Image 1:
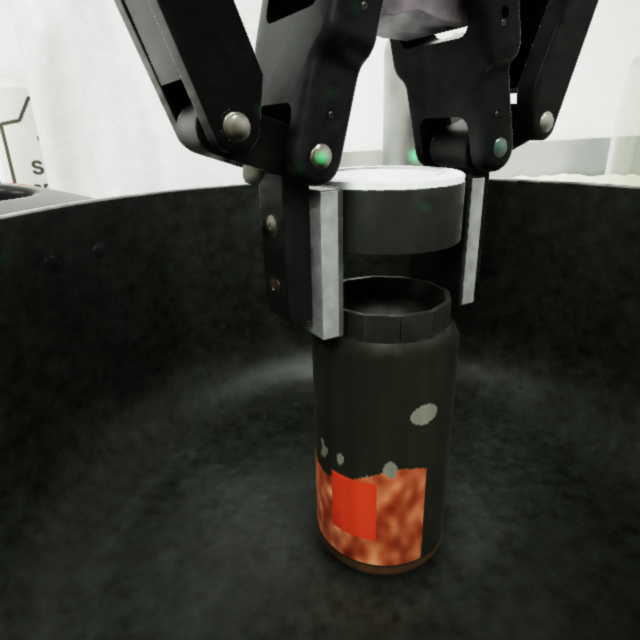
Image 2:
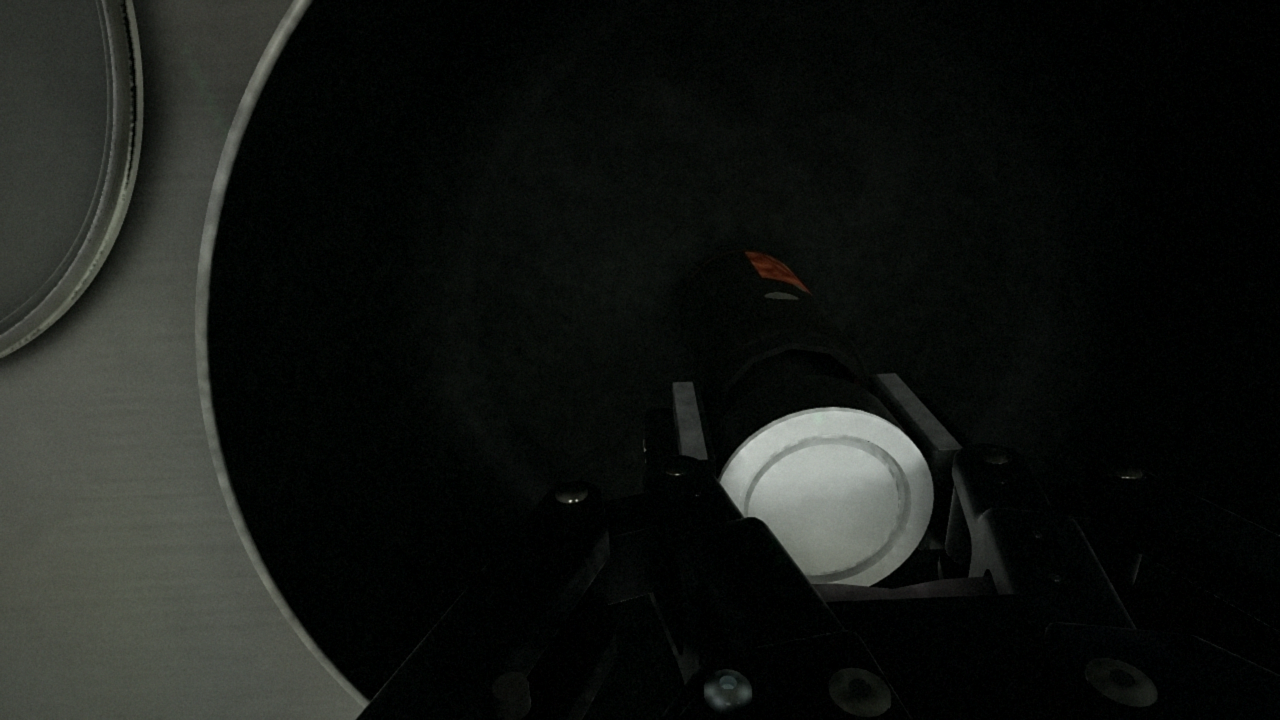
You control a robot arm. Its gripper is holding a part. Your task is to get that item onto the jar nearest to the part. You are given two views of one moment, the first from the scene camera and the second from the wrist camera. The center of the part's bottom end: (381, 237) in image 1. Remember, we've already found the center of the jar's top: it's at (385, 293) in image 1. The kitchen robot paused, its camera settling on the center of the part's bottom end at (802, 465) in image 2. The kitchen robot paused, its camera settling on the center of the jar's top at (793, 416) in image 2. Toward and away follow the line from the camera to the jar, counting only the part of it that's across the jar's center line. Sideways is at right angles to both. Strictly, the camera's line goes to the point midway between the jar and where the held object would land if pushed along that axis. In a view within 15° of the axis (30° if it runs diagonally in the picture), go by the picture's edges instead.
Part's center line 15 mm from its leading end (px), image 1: (382, 179)
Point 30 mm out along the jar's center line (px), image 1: (388, 180)
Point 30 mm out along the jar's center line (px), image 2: (829, 488)
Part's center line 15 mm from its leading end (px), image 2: (820, 506)
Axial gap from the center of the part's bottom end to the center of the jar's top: 14.8 mm
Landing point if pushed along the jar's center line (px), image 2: (787, 432)
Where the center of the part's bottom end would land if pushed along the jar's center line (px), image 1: (380, 289)
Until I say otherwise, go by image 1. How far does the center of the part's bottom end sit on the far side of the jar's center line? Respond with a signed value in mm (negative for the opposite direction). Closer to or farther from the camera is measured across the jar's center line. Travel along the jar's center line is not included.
4.1
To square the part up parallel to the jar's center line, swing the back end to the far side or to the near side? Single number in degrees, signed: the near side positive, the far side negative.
-0.3
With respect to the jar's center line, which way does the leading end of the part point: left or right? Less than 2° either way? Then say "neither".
neither
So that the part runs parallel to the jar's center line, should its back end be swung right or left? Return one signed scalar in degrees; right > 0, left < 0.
-0.1
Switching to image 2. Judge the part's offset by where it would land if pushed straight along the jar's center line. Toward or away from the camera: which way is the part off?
Away from the camera
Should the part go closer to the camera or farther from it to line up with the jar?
Closer
